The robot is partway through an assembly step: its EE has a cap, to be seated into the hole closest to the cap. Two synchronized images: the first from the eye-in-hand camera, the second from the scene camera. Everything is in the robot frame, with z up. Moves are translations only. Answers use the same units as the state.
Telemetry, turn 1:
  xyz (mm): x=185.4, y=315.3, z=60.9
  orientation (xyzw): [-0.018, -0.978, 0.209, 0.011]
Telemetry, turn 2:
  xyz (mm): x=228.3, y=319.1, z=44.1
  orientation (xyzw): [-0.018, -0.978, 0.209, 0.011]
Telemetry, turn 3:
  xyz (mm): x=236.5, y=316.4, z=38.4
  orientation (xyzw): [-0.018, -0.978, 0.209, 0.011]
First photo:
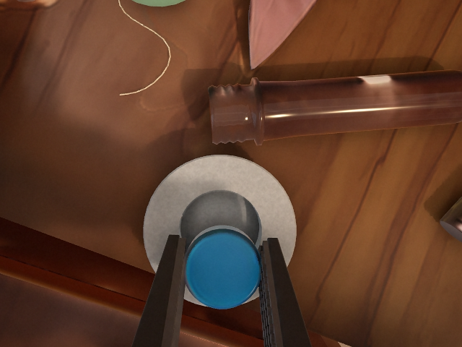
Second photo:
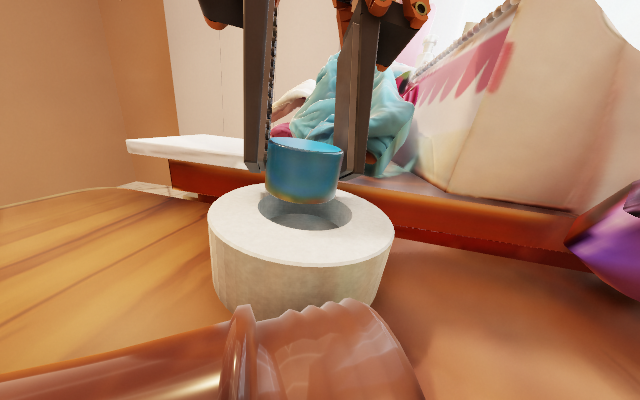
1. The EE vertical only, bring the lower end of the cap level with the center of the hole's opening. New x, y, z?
x=236.5, y=316.4, z=35.2
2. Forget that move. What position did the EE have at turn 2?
x=228.3, y=319.1, z=44.1
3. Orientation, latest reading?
[-0.018, -0.978, 0.209, 0.011]
